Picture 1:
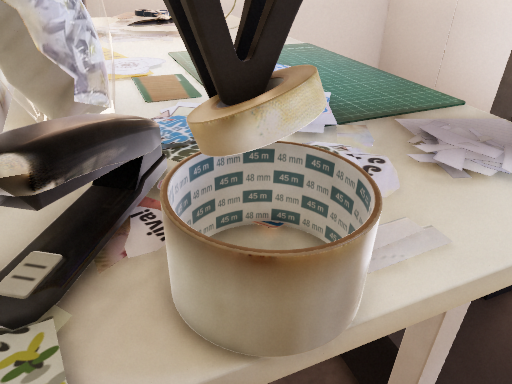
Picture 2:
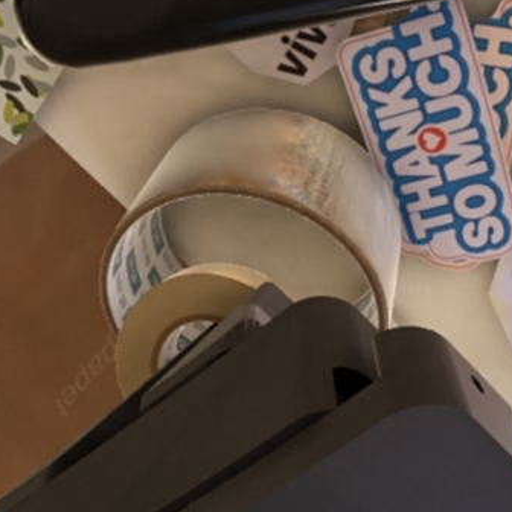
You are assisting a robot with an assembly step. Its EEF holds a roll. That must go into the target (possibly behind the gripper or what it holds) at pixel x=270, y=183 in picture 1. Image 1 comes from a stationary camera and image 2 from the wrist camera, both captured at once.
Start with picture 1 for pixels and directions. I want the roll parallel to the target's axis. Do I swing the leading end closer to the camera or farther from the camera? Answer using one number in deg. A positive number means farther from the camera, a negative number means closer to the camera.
5

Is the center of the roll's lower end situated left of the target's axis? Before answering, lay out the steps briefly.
Leading end at (262, 124), target at (270, 183)
Gap along the axis ≈ 21.9 mm
Pushed straight in, it lands at (260, 179)
Its miss has a component of 10.8 px left
Scale that way ≈ 2.65 px/mm
Offset = 10.8 / 2.65 = 4.1 mm
So: Yes

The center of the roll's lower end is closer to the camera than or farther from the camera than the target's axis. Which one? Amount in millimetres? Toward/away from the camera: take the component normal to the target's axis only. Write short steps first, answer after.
Picture 1: leading end at (262, 124), target at (270, 183)
Picture 2: leading end at (223, 356), target at (238, 316)
Let g be the gap along the axis, d the offset away from picture 1's camera, and s the offset to the right in picture 1
s ≈ -4.1 mm
In picture 1 it looks 20.6 mm out along the axis: 0.86 g + 0.5 d + 0.01 s = 20.6
In picture 2 it looks 10.6 mm out along the axis: 0.66 g - 0.45 d + 0.6 s = 10.6
Solving: g = 22.1 mm, d = 3.3 mm
So: Farther, 3.3 mm

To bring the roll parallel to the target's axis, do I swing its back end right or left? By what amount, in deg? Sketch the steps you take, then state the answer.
Leading end at (262, 124)
10 mm back along its center line: (251, 98)
If it were straight, that would be at (263, 97)
The difference has a component of 11.3 px left
At about 2.94 px/mm, that's 11.3 / 2.94 = 3.8 mm
Its back end leans asin(3.8 / 10) = 22° that way, so its leading end points right
So: Right, 22°

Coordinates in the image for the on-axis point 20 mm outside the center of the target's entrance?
(273, 134)

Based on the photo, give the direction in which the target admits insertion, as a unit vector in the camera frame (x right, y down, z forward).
[-0.02, 0.85, 0.52]

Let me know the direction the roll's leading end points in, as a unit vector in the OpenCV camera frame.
[0.36, 0.84, 0.41]

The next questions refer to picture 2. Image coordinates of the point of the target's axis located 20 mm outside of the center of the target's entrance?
(218, 364)

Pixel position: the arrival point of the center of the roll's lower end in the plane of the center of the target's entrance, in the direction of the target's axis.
(244, 302)
